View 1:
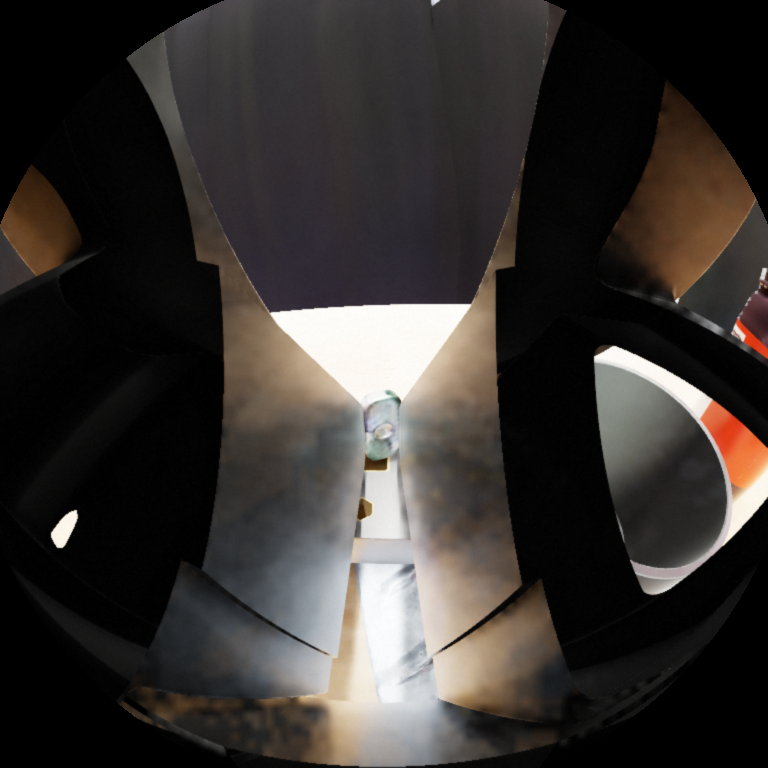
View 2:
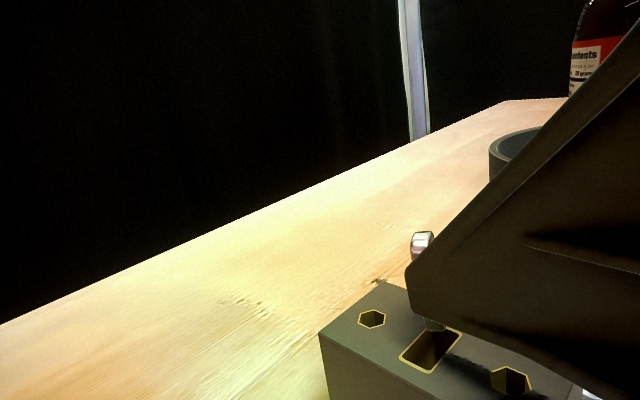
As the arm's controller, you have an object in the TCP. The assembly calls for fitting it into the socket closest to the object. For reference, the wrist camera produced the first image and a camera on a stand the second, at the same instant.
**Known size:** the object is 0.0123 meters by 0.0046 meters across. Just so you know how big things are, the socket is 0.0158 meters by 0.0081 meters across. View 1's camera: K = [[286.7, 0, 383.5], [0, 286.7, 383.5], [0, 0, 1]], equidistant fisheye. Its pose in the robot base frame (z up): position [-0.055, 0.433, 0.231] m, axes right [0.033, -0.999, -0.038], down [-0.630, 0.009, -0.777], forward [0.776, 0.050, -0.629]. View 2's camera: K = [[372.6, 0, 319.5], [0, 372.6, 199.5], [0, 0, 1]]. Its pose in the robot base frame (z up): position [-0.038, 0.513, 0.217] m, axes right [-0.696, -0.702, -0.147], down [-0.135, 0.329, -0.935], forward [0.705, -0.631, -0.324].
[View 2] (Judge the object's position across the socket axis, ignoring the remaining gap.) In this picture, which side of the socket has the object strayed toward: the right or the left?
It has strayed toward the right.

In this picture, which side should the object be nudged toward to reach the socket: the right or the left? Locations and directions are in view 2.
It should be nudged toward the left.

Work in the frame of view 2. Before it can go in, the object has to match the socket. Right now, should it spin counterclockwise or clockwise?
clockwise

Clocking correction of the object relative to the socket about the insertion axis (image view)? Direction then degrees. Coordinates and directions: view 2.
CW 24 deg

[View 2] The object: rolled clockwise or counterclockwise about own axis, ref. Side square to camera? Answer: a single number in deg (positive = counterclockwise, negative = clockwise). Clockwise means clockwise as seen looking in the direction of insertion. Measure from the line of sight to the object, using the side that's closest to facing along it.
-12

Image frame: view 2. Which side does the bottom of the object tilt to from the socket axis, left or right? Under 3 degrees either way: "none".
right

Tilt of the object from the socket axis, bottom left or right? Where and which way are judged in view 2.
right

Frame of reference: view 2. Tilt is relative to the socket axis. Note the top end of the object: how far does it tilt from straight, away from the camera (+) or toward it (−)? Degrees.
5°

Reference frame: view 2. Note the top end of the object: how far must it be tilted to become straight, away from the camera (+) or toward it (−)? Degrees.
-5°

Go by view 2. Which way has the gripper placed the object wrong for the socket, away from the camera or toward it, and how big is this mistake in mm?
Away from the camera, 6 mm.

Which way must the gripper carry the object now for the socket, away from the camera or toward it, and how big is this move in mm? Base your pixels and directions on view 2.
Toward the camera, 6 mm.
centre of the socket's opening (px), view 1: [365, 461]
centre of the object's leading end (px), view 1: [382, 454]
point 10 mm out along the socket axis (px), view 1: [362, 443]
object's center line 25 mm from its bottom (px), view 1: [380, 395]
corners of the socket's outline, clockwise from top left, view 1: [345, 451], [387, 452], [387, 470], [342, 469]
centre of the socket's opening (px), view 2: [431, 345]
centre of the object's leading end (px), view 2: [438, 323]
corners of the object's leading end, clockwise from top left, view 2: [431, 313], [448, 313], [445, 336], [427, 335]
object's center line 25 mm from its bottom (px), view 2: [421, 237]
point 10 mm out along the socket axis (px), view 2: [429, 312]
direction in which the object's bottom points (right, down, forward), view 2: [0.24, 0.95, 0.21]
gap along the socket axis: 2 mm
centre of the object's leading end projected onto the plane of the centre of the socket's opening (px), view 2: [438, 330]
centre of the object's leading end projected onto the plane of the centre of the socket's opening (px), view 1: [382, 458]
